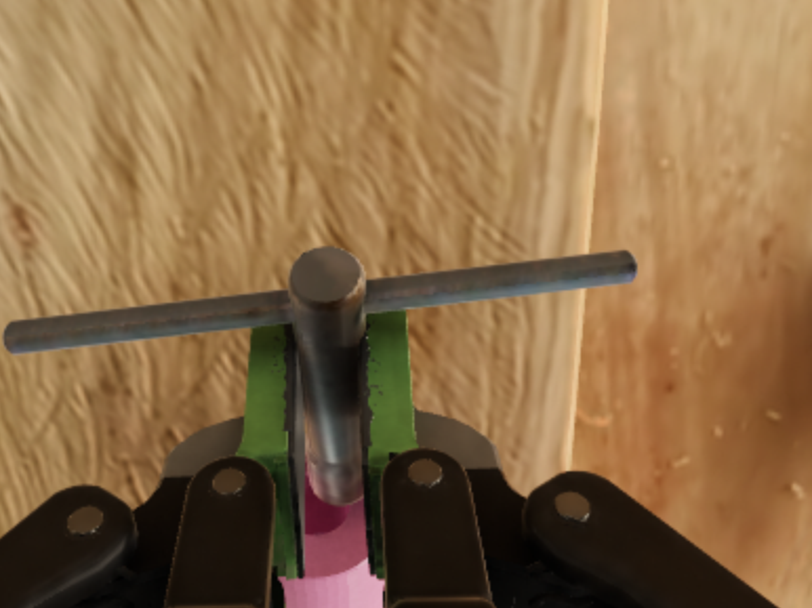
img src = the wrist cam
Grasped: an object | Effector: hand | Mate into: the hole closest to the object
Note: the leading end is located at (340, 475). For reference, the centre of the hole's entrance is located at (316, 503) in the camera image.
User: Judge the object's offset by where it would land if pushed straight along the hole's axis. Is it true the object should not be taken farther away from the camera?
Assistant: Yes
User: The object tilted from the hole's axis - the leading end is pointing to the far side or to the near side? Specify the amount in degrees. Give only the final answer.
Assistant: Far side, 12°
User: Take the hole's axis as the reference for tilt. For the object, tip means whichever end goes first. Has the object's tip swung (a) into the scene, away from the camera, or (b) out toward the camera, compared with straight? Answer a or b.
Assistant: a
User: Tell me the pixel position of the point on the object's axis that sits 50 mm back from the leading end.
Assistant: (332, 360)
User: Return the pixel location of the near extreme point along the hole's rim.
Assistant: (318, 535)
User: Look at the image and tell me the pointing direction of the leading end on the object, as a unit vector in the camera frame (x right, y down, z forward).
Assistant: [0.05, 0.71, 0.71]
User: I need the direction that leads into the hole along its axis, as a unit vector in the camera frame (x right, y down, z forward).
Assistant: [0.05, 0.84, 0.55]
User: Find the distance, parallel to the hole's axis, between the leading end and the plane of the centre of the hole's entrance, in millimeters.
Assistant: 3.0 mm
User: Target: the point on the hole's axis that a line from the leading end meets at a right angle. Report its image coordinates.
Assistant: (315, 495)
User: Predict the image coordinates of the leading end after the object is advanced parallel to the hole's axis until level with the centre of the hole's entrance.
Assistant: (341, 484)
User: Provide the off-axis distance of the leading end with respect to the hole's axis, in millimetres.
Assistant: 7.5 mm
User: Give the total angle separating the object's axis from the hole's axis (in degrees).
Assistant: 12°
